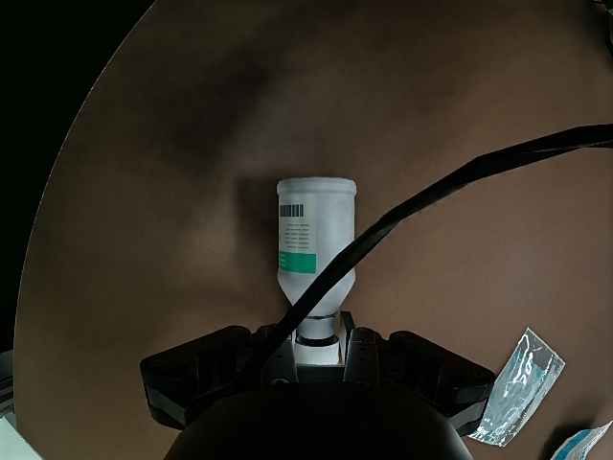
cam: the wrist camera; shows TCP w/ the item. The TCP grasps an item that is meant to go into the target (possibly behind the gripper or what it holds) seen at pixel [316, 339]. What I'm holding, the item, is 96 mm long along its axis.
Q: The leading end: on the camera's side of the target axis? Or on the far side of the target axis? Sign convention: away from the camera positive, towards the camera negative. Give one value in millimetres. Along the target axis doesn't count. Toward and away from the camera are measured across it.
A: -3.1
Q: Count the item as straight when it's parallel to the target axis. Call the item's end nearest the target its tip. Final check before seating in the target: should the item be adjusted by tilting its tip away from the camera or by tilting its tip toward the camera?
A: It should be adjusted by tilting its tip 5° toward the camera.
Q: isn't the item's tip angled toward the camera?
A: no
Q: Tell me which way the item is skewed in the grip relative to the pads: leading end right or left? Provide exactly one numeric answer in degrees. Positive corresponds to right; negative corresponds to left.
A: 3
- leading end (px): [315, 332]
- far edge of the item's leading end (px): [315, 326]
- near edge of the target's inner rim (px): [316, 345]
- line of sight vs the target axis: 71°
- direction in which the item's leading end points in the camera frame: [0.00, 1.00, 0.04]
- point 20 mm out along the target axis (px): [316, 310]
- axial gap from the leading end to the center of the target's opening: 5.7 mm
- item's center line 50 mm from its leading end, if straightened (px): [316, 256]
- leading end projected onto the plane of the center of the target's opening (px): [315, 340]
